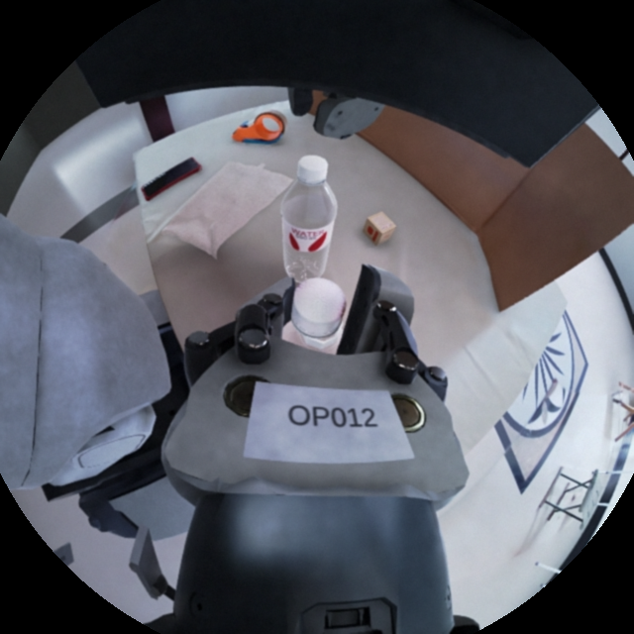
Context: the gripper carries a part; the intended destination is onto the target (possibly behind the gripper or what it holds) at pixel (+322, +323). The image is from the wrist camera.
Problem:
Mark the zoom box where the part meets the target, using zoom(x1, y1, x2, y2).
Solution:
zoom(250, 290, 350, 390)
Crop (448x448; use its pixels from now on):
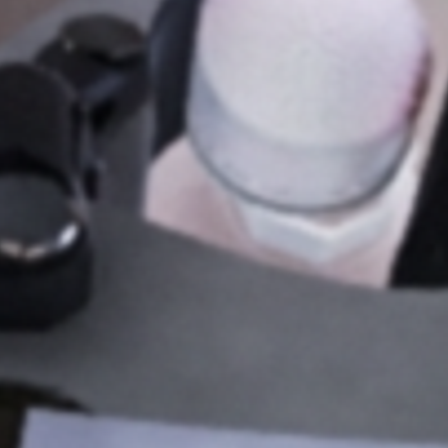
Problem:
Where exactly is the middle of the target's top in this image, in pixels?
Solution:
(326,146)
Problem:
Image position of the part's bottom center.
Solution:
(299,110)
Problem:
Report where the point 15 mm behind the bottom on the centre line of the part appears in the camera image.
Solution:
(314,56)
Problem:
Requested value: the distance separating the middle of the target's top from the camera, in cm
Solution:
15.8 cm
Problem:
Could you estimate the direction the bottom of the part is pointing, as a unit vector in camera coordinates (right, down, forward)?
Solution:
[-0.13, 0.46, 0.88]
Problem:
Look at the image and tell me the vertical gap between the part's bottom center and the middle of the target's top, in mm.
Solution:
4 mm
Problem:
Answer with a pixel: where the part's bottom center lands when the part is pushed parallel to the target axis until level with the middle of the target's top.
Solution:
(296,119)
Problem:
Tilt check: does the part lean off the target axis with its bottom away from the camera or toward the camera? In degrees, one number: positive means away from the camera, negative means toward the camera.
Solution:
-8
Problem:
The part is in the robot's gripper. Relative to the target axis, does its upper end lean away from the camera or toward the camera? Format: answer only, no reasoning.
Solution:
away
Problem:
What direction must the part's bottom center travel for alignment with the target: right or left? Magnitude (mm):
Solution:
right, 5 mm
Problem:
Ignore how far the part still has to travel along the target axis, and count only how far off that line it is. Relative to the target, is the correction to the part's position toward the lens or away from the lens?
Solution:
Toward the lens
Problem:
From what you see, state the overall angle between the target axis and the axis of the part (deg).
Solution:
8 degrees
